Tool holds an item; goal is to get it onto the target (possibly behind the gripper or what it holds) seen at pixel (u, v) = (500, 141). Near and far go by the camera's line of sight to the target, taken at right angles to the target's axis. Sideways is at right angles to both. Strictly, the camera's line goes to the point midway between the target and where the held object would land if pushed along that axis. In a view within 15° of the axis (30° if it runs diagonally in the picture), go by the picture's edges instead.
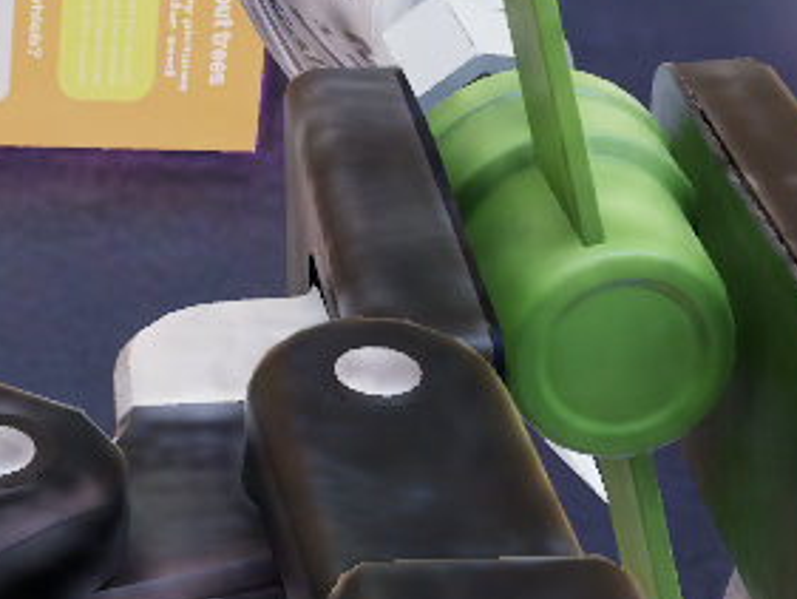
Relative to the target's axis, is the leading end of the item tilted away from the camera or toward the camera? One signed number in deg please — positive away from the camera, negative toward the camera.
-3.0

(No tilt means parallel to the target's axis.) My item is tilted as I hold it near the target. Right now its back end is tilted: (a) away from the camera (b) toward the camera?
a
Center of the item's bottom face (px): [526, 200]
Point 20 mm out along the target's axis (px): [578, 275]
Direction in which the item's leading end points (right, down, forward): [-0.07, -0.33, 0.94]
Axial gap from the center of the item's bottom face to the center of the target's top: 8.1 mm
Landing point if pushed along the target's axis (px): [497, 149]
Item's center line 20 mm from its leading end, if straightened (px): [612, 349]
